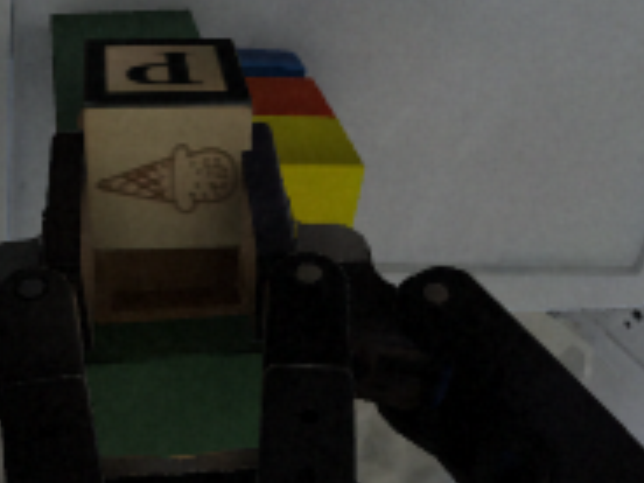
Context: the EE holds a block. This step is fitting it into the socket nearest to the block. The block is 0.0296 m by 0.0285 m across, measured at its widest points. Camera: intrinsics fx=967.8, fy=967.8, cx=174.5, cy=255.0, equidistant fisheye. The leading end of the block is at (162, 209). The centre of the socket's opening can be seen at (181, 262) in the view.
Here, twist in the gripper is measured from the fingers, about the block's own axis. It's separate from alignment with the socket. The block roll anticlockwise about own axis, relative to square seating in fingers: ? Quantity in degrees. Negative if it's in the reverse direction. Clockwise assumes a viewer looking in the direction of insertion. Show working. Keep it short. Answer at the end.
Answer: Across its leading end, its midline runs from (88, 210) to (235, 207)
Square in the fingers, that would run from (88, 209) to (235, 209)
So it's rolled about 2° anticlockwise
Final answer: 2

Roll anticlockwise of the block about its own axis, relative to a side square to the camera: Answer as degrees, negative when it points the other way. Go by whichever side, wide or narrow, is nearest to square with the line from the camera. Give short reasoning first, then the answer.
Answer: Across its leading end, its midline runs from (88, 210) to (235, 207)
Square to the camera, that would run from (88, 208) to (236, 210)
So it's rolled about 4° anticlockwise
Final answer: 4

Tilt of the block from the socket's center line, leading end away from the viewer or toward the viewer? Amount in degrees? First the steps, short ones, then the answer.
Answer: Leading end at (162, 209)
30 mm back along its center line: (164, 72)
If it were straight, that would be at (164, 71)
The difference has a component of 0.4 px toward the viewer
At about 2.25 px/mm, that's 0.4 / 2.25 = 0.2 mm
Its back end leans asin(0.2 / 30) = 0° that way
Final answer: 0 degrees

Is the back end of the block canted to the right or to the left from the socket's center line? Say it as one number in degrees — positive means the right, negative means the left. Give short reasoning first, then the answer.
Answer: Leading end at (162, 209)
30 mm back along its center line: (164, 72)
If it were straight, that would be at (164, 71)
The difference has a component of 0.2 px to the right
At about 5.46 px/mm, that's 0.2 / 5.46 = 0.0 mm
Its back end leans asin(0.0 / 30) = 0° that way
Final answer: 0

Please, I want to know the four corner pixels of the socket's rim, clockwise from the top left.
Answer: (99, 225), (241, 217), (270, 301), (111, 312)

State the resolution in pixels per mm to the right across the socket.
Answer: 4.8

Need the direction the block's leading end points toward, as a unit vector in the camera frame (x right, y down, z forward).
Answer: [-0.02, 0.81, 0.58]

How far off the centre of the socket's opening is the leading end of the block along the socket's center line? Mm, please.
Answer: 13.0 mm

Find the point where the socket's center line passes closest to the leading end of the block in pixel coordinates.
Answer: (182, 209)

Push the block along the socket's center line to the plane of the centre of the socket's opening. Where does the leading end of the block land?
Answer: (161, 262)

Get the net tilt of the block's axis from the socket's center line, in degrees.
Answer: 0 degrees
